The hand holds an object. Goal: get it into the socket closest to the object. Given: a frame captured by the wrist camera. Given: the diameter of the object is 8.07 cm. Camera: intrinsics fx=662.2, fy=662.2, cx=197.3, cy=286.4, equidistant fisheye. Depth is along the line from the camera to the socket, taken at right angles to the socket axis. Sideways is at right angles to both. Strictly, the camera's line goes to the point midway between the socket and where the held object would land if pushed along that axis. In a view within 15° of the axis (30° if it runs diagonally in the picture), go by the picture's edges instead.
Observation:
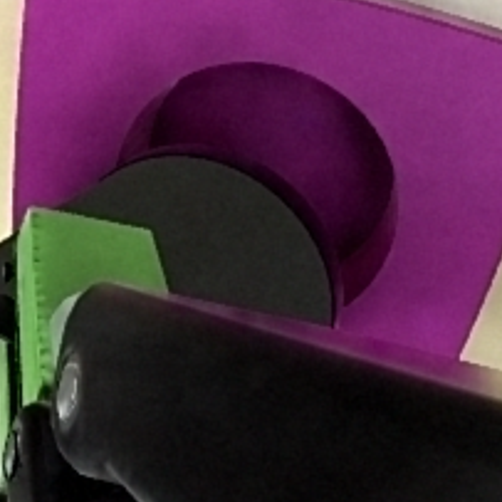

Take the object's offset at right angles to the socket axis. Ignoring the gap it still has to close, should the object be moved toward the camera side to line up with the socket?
Yes
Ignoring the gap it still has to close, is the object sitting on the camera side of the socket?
No
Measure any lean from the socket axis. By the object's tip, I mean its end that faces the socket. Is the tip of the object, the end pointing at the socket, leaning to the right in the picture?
Yes
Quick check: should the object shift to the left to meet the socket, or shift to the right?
It should shift to the right.
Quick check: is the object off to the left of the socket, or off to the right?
It's off to the left.
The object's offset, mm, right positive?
-3.7 mm
